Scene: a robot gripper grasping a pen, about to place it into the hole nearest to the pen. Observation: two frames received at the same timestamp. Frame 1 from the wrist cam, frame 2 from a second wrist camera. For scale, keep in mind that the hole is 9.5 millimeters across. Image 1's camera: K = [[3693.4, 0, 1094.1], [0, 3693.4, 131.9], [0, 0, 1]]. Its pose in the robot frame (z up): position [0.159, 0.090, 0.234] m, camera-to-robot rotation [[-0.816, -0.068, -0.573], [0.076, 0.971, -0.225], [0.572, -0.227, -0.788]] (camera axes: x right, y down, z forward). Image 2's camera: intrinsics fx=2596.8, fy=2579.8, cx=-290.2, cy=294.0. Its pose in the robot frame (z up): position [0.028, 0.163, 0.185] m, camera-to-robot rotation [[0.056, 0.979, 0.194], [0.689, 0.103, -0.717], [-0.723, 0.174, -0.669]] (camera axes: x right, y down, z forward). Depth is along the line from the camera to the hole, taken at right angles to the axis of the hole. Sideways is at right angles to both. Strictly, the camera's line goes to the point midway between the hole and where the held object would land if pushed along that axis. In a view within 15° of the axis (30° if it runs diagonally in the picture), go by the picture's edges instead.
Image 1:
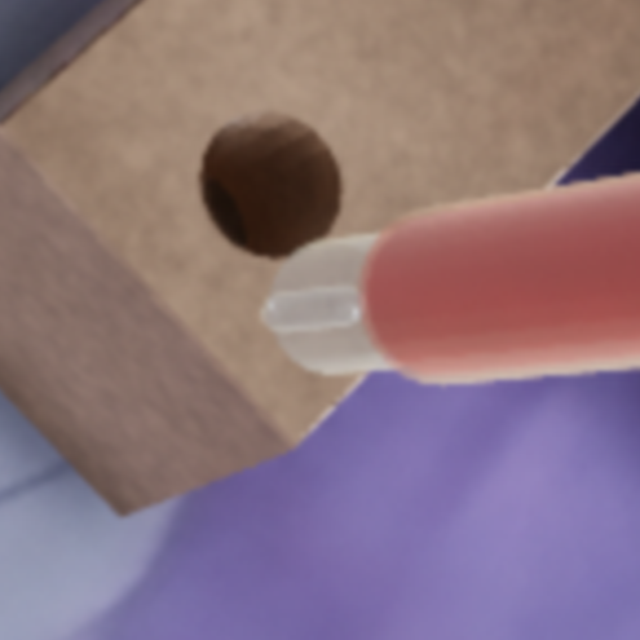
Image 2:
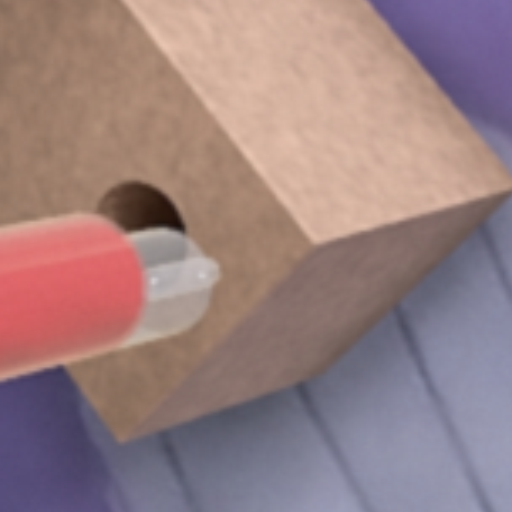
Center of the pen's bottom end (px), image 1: (272, 314)
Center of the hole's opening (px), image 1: (271, 184)
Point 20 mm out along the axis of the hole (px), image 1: (406, 111)
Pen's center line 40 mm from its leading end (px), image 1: (615, 270)
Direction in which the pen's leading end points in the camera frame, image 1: [-0.63, 0.10, 0.77]
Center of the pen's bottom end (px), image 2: (211, 270)
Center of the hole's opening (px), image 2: (138, 239)
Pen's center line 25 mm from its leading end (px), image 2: (39, 309)
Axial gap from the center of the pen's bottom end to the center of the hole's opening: 2.5 mm
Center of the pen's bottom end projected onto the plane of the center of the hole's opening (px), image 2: (230, 265)
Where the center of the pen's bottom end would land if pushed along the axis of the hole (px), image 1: (256, 321)
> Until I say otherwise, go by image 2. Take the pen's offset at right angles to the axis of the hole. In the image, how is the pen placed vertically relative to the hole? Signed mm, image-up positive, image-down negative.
-3.9 mm
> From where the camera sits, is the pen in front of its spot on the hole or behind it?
in front
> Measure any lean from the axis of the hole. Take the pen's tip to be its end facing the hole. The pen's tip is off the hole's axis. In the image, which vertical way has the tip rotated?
Down
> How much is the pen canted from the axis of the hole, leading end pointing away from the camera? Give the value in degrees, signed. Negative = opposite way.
8.1
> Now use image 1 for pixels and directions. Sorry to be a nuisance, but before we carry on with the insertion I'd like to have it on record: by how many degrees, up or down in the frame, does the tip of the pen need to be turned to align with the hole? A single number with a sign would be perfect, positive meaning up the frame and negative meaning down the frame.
-8.3°
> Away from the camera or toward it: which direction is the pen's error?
Toward the camera.
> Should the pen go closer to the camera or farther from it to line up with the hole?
Farther
